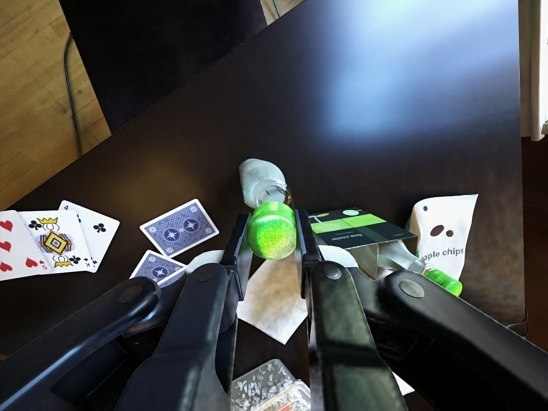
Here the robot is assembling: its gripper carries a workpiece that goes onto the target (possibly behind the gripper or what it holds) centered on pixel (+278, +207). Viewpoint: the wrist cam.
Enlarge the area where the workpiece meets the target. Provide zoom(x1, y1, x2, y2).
zoom(220, 180, 320, 280)
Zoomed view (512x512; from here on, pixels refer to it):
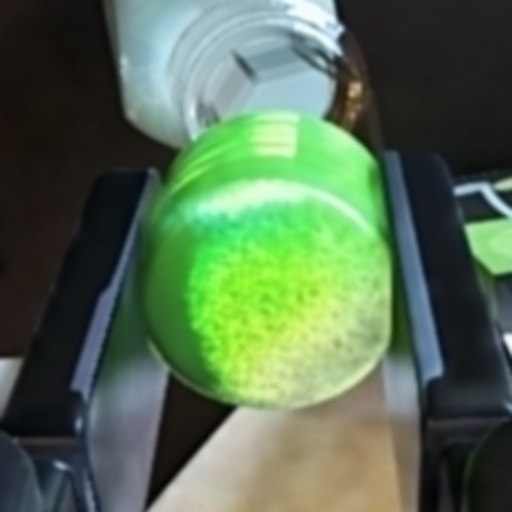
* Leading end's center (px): [275, 218]
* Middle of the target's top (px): [301, 142]
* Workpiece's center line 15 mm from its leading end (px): [267, 289]
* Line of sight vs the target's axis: 22 degrees
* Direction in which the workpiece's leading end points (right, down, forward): [0.05, -0.36, 0.93]
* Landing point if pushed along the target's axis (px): [264, 198]
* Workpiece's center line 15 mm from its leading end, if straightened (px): [308, 278]
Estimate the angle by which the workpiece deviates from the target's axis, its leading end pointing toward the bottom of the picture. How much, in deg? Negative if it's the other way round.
-4
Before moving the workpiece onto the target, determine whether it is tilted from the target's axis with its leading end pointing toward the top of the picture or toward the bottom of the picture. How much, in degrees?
Up, 4 degrees
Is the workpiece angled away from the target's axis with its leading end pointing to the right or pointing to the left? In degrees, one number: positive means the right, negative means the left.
15
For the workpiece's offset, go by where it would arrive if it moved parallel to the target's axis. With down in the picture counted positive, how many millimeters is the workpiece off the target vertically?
6.6 mm
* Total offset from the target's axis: 8.0 mm
